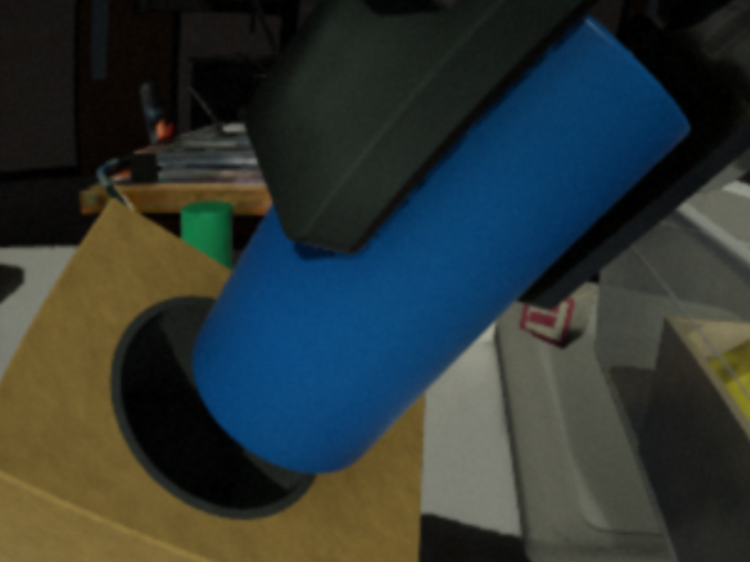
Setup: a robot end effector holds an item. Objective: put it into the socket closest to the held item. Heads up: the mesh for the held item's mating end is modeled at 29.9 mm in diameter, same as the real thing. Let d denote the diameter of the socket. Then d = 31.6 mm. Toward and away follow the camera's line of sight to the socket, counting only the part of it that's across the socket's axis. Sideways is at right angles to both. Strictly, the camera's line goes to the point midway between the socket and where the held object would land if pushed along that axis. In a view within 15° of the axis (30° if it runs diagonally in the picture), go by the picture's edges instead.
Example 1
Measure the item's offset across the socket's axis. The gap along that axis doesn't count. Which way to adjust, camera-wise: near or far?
Near.
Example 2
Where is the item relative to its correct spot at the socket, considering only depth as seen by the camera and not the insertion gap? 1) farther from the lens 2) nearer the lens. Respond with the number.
1
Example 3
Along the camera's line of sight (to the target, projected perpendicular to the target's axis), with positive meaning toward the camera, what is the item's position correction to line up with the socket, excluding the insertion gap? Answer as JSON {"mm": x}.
{"mm": 6.7}
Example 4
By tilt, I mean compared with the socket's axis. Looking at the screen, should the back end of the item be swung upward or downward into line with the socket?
downward
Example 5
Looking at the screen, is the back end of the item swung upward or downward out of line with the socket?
upward
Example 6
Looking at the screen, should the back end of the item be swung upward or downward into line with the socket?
downward
